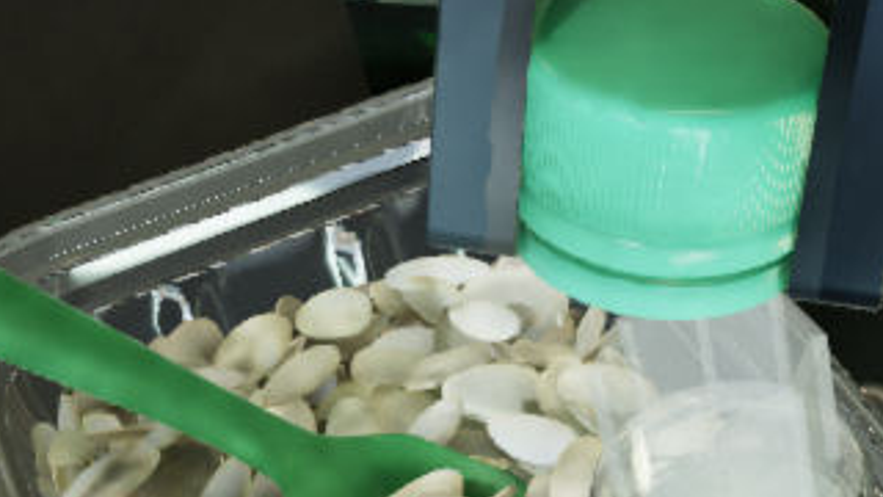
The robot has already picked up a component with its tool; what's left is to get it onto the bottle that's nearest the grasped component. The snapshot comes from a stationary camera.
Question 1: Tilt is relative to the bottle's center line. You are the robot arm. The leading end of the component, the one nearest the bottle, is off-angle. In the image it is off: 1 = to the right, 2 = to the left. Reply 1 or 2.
2
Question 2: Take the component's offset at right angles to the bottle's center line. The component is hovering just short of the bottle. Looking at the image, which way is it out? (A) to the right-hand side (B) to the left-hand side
B
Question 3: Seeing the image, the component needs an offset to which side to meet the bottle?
The right
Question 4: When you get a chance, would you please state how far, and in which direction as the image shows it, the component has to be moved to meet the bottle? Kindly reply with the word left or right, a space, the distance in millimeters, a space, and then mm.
right 2.1 mm
